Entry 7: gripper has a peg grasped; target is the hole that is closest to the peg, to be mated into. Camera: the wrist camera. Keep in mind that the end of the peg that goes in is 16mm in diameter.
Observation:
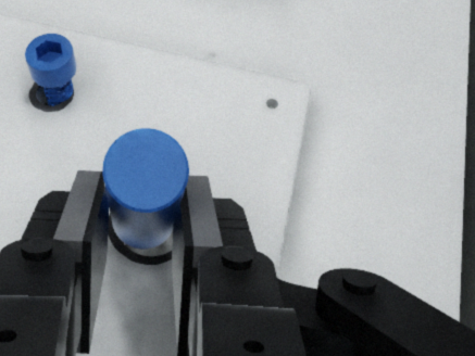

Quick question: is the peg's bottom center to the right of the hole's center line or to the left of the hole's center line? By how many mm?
2.0 mm left
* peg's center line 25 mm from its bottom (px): (143, 197)
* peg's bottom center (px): (143, 217)
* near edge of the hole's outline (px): (150, 256)
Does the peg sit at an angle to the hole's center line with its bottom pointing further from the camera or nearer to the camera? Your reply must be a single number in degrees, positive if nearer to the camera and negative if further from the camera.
-15
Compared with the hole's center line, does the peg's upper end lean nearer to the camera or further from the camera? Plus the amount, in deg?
15 degrees nearer
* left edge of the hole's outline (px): (116, 222)
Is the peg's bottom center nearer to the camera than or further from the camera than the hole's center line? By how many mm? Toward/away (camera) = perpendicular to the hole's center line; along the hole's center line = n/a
0.2 mm further
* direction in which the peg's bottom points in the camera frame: [-0.02, 0.31, 0.95]
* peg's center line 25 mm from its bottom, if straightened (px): (144, 169)
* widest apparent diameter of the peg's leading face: 64 px
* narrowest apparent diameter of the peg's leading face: 63 px
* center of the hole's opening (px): (151, 224)
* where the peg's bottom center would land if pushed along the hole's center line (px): (143, 222)
